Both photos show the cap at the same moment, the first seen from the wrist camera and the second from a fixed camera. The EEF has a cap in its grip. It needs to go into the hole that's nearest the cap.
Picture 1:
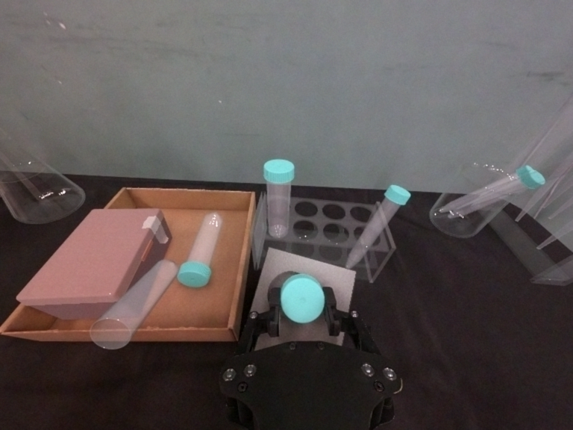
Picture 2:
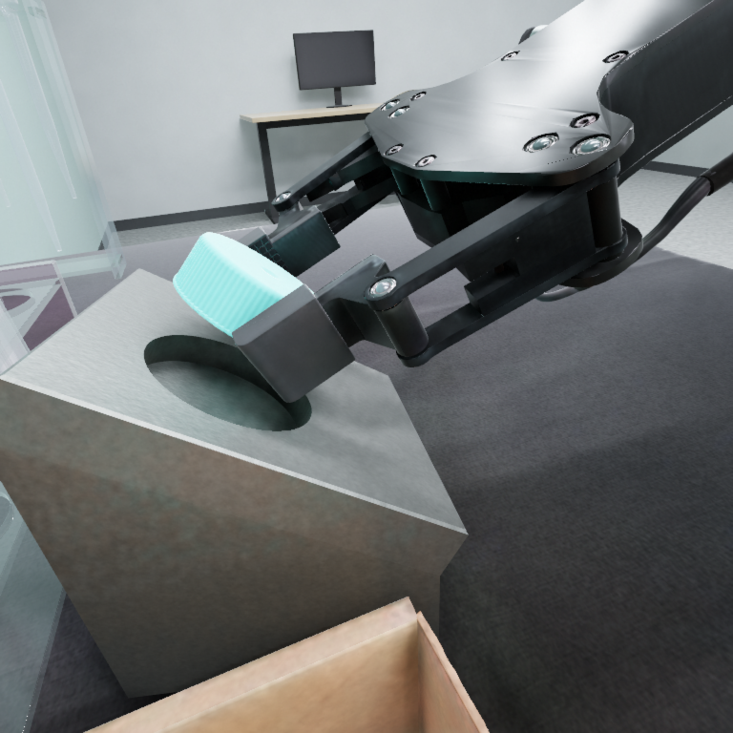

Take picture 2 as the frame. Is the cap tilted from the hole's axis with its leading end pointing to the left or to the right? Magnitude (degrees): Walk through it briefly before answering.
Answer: Leading end at (242, 317)
10 mm back along its center line: (264, 282)
If it were straight, that would be at (259, 279)
The difference has a component of 5.6 px to the right
At about 4.4 px/mm, that's 5.6 / 4.4 = 1.3 mm
Its rear end leans asin(1.3 / 10) = 7° that way, so its leading end points to the left
Answer: 7° left
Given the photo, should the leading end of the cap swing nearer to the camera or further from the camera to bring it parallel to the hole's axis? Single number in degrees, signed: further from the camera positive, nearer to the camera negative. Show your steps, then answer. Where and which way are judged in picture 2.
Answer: Leading end at (242, 317)
10 mm back along its center line: (264, 282)
If it were straight, that would be at (259, 279)
The difference has a component of 0.2 px further from the camera
At about 0.93 px/mm, that's 0.2 / 0.93 = 0.2 mm
Its rear end leans asin(0.2 / 10) = 1° that way, so its leading end points nearer to the camera
Answer: 1
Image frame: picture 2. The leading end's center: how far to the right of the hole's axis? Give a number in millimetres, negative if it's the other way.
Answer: -4.0
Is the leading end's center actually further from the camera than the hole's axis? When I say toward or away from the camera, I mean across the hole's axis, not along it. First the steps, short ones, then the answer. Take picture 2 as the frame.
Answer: Leading end at (242, 317), hole at (233, 379)
Gap along the axis ≈ 12.2 mm
Pushed straight in, it lands at (223, 360)
Its miss has a component of 13.4 px further from the camera
Scale that way ≈ 1.65 px/mm
Offset = 13.4 / 1.65 = 8.1 mm
Answer: Yes
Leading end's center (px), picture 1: (301, 295)
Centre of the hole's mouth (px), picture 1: (290, 294)
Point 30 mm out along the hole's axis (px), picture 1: (291, 301)
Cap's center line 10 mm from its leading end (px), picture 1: (302, 299)
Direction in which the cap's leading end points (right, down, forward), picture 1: [0.00, 0.09, 1.00]
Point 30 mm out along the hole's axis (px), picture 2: (287, 263)
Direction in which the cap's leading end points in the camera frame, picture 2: [-0.57, 0.79, 0.22]
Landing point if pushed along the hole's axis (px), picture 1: (300, 293)
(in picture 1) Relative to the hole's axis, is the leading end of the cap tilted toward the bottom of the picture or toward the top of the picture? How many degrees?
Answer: 7° up
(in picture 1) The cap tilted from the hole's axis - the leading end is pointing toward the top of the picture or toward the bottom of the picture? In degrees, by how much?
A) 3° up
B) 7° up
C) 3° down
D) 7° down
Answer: B
